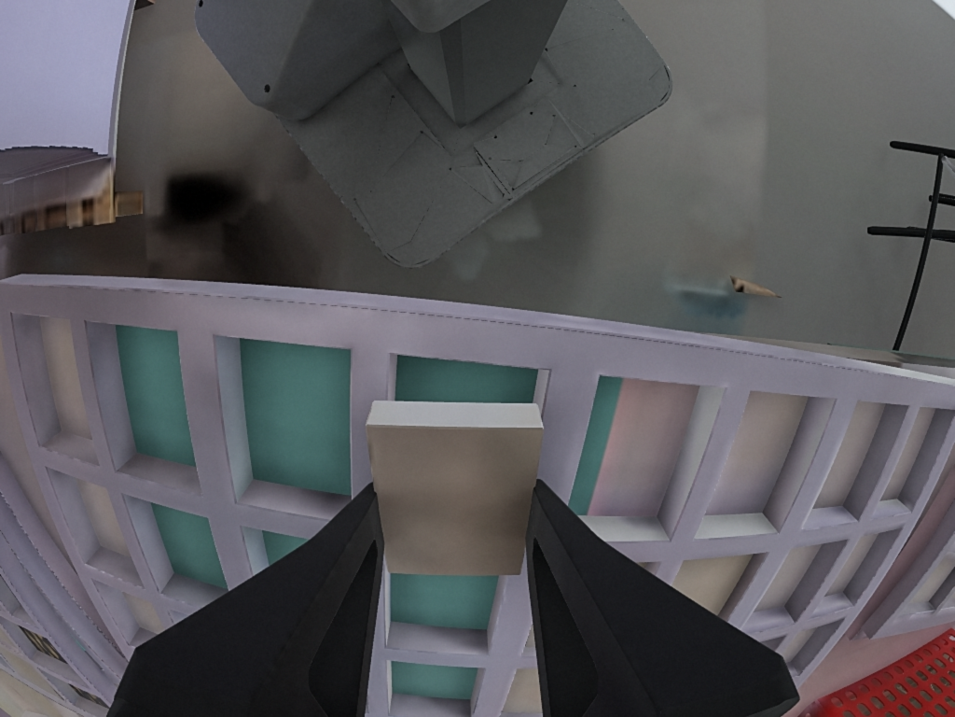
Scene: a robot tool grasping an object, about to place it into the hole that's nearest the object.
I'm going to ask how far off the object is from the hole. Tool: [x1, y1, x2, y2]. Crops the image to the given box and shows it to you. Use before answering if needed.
[280, 320, 600, 640]
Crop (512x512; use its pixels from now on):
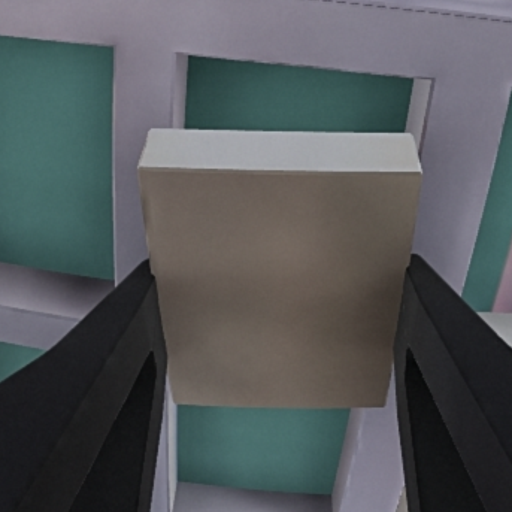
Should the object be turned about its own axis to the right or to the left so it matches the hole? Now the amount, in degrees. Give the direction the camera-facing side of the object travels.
4.9 deg right
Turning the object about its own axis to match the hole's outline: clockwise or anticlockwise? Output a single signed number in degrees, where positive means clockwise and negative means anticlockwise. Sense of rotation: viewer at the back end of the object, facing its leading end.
4.9
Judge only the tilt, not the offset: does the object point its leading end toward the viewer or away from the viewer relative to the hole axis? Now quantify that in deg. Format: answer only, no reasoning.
8.7 deg toward
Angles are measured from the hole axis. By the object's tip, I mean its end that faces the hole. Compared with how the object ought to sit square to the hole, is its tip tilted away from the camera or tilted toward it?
Toward it
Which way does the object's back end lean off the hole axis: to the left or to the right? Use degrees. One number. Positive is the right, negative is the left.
1.0
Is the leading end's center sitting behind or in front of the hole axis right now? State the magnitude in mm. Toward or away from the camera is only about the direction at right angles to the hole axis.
2.7 mm behind
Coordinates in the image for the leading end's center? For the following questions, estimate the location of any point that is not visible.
[279, 265]
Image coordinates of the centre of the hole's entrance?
[286, 221]
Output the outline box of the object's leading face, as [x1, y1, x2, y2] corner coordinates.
[149, 126, 413, 365]
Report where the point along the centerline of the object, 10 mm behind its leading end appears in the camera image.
[278, 310]
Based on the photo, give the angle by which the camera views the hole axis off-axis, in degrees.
31.4
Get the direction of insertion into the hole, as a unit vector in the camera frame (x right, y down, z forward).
[-0.01, -0.32, 0.95]
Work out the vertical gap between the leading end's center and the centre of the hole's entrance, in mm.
9.6
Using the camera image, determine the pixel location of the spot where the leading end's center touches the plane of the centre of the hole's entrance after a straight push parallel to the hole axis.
[281, 234]
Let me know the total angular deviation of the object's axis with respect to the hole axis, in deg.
8.7
